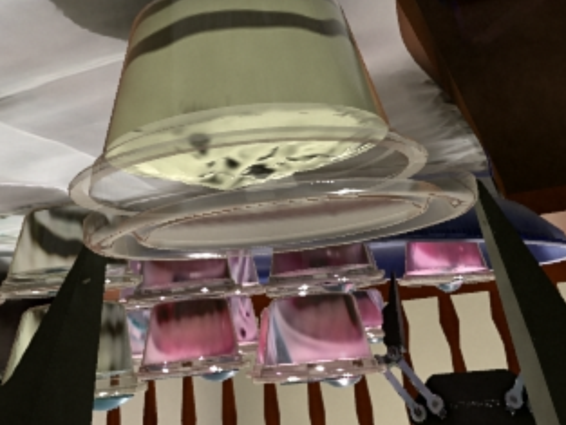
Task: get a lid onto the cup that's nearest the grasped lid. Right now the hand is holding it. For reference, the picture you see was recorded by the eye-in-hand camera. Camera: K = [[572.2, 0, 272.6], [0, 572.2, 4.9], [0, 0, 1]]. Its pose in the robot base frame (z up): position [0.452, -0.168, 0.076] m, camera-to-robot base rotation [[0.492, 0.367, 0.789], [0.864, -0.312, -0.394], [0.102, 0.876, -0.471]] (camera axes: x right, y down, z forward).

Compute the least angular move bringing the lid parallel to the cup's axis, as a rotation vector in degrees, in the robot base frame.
[0, 0, 0]
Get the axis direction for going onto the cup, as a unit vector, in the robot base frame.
[0.00, 0.00, -1.00]
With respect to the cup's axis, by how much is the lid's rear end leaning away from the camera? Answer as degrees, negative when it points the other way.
-0.6
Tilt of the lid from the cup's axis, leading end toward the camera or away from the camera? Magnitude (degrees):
0.6° away
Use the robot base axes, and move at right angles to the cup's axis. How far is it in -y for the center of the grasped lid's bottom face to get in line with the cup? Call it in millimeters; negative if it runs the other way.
+8.0
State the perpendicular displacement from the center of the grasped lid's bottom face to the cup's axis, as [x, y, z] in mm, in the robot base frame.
[2.2, -8.0, 0.0]
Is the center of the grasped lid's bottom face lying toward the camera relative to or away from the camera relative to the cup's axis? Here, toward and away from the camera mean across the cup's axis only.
Toward
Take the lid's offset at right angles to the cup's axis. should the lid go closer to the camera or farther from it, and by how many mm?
farther from the camera, 5.8 mm
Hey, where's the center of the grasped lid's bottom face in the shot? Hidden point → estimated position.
(281, 211)
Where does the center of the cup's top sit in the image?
(252, 186)
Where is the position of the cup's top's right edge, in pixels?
(425, 167)
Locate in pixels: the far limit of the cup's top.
(257, 213)
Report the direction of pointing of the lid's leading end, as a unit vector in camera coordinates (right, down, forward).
[-0.10, -0.87, 0.48]
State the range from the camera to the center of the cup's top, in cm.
13.7 cm
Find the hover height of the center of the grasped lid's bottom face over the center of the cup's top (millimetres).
6.9
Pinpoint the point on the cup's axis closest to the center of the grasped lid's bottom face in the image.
(255, 218)
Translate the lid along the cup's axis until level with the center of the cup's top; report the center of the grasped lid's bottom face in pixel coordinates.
(278, 178)
